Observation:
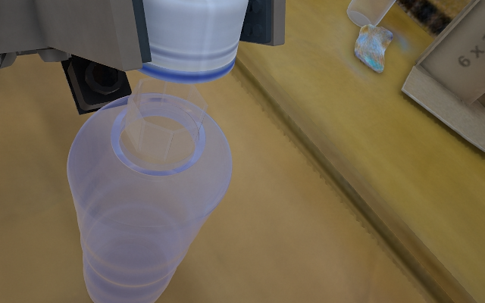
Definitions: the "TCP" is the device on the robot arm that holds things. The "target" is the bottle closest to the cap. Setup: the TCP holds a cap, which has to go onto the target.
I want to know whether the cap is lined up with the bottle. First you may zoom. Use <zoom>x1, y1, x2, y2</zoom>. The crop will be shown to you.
<zoom>100, 0, 330, 230</zoom>
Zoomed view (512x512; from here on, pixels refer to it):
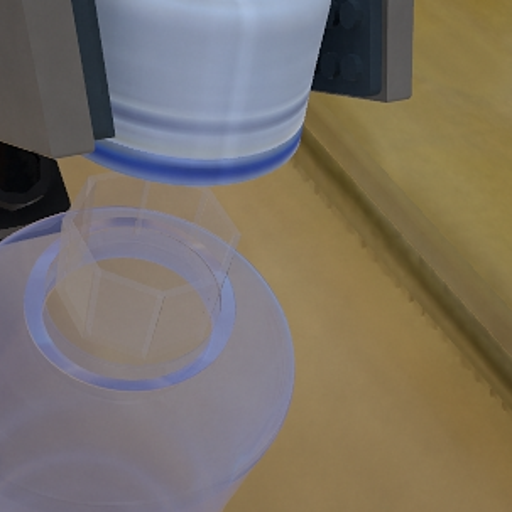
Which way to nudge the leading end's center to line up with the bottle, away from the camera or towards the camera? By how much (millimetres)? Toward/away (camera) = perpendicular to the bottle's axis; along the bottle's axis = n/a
away, 3.4 mm
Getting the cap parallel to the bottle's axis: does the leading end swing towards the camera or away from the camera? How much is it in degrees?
away, 8 deg
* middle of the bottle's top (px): [156, 227]
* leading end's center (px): [173, 110]
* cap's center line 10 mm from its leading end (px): [181, 36]
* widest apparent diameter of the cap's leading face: 269 px
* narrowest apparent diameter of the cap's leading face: 134 px
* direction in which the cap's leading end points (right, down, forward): [-0.23, 0.68, 0.69]
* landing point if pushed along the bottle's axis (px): [143, 240]
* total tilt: 11 deg
